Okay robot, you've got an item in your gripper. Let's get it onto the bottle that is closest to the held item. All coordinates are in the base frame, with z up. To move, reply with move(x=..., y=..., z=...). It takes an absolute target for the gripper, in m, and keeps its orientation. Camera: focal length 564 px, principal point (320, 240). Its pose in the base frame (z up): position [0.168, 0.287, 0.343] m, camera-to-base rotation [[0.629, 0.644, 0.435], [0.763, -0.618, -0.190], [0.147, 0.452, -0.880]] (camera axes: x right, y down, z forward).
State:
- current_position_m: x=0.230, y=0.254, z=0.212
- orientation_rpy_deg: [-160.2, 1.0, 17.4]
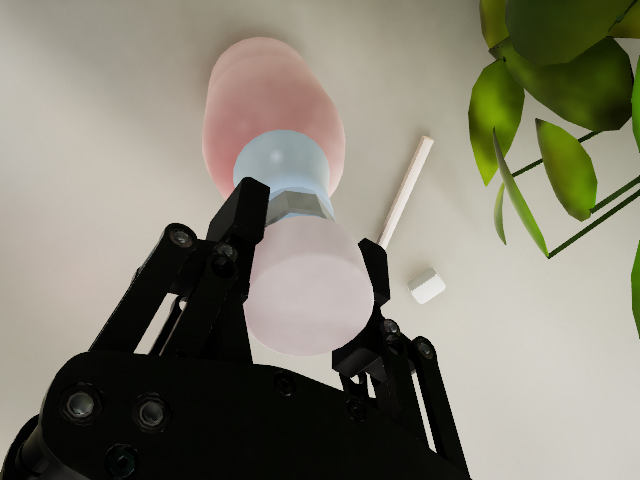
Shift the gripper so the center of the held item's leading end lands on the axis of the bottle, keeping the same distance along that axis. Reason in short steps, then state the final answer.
Now at x=0.230, y=0.254, z=0.212
Move by x=0.005, y=-0.002, z=0.000
x: 0.230 + 0.005 = 0.235
y: 0.254 - 0.002 = 0.252
z: 0.212 + 0.000 = 0.212
So: move(x=0.235, y=0.252, z=0.212)

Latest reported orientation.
[-160.2, 1.0, 17.4]
